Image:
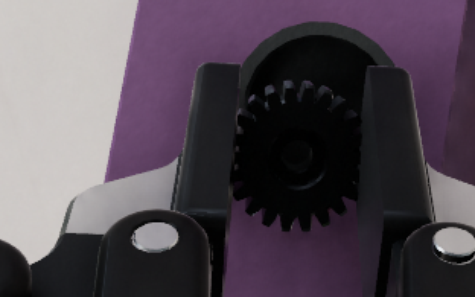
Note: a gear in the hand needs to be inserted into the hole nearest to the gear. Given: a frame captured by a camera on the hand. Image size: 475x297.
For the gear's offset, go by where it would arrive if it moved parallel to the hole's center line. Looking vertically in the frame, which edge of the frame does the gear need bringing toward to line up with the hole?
The top edge

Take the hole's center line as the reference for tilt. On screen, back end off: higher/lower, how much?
Lower, 3.7°

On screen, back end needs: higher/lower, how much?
Higher, 3.7°

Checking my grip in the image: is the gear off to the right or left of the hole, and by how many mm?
Left, 3.2 mm

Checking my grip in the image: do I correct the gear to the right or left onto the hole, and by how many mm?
Right, 3.2 mm

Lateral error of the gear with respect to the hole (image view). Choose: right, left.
Left

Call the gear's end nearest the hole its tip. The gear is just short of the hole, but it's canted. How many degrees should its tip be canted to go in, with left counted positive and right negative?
-5.7°
